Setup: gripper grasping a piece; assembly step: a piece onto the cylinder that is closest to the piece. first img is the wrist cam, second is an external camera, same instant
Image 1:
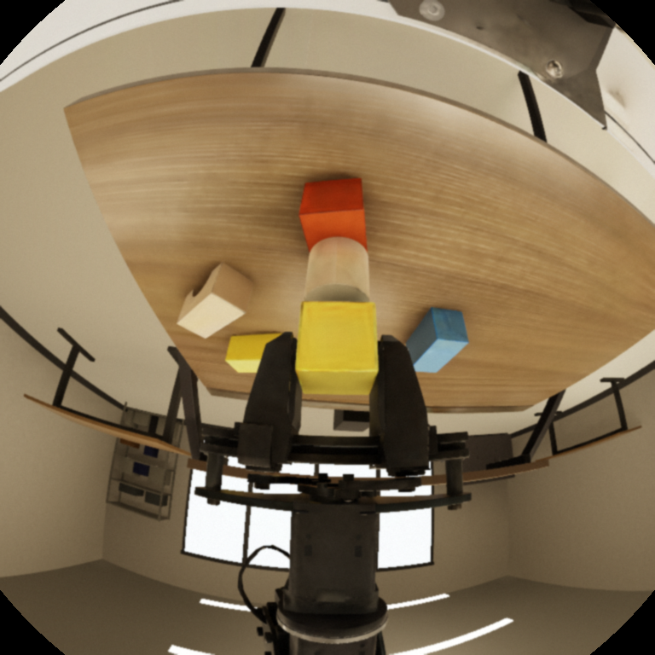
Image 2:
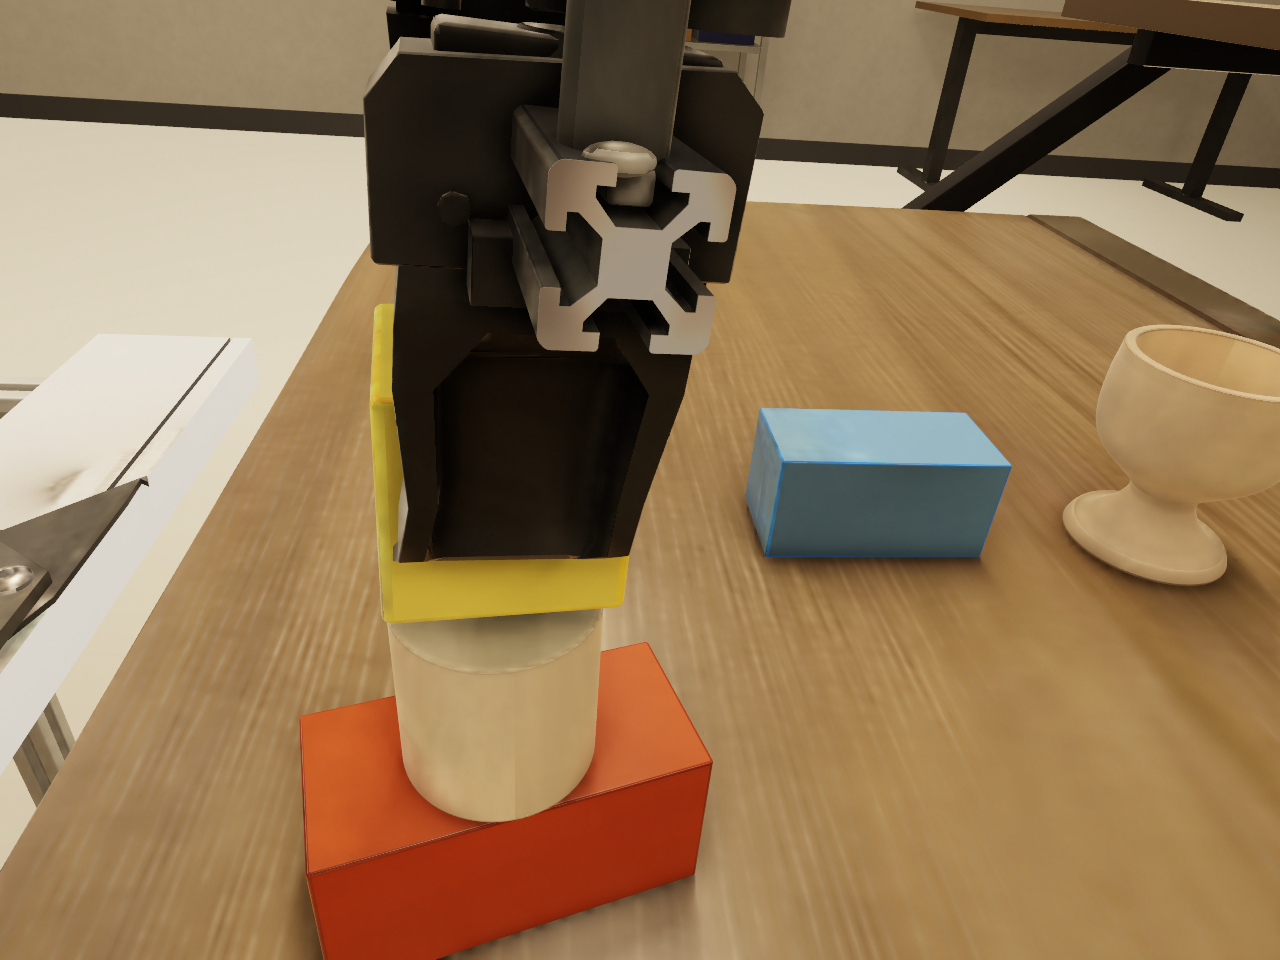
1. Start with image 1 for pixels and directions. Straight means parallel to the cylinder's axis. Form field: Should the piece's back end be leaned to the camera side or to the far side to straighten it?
The back end should be leaned 2° to the camera side.
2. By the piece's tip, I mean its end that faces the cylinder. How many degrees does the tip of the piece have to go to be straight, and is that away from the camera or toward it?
2°, away from the camera
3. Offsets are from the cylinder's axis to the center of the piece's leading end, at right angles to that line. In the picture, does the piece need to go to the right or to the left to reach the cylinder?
It needs to go to the left.
